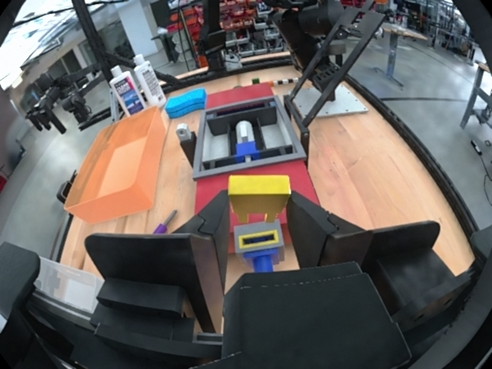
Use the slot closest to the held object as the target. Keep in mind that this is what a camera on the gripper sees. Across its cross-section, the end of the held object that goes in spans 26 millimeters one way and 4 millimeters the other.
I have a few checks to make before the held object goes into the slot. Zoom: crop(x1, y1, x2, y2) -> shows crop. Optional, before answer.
crop(170, 130, 310, 270)
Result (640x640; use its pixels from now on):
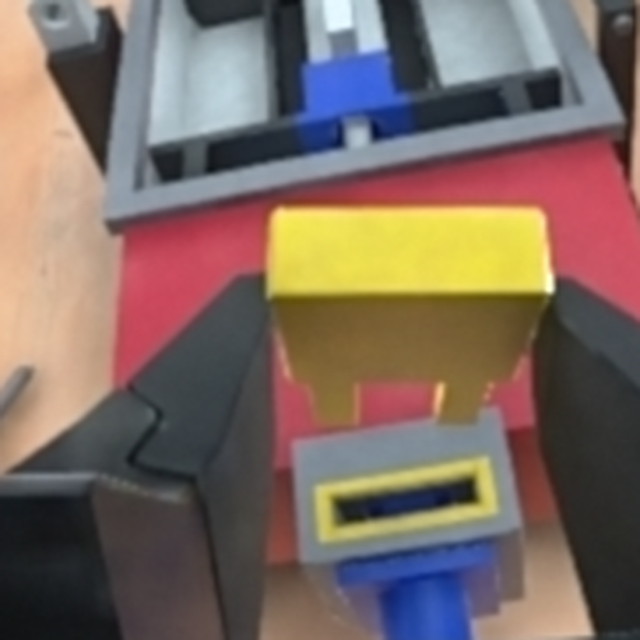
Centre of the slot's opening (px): [404, 500]
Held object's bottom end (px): [395, 421]
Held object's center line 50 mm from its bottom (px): [406, 293]
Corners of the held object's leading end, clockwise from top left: [321, 414], [469, 413], [470, 428], [321, 429]
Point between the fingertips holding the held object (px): [402, 315]
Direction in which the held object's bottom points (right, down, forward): [0.02, 0.47, 0.88]
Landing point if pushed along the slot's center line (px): [415, 490]
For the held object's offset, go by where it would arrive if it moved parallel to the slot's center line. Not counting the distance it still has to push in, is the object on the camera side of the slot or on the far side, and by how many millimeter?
On the far side, 1.4 mm.
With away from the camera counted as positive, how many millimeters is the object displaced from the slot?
1.4 mm
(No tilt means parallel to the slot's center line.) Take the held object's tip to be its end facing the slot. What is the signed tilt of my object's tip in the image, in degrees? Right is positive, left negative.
-5.9°
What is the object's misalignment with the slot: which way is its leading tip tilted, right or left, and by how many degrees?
Left, 5.9 degrees
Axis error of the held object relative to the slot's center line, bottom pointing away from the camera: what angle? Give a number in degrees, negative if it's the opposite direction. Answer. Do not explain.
12.9
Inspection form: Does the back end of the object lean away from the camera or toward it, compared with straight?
The back end leans 12.9° toward the camera.
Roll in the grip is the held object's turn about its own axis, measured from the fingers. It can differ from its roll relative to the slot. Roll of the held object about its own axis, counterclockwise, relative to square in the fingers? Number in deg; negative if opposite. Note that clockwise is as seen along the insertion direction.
-2.0
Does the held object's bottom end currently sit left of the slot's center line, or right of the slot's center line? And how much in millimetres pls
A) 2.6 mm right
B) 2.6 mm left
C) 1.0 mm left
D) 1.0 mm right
A
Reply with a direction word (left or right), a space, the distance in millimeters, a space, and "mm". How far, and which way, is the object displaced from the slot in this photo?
right 2.6 mm
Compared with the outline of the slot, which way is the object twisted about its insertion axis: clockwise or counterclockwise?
It's twisted clockwise.
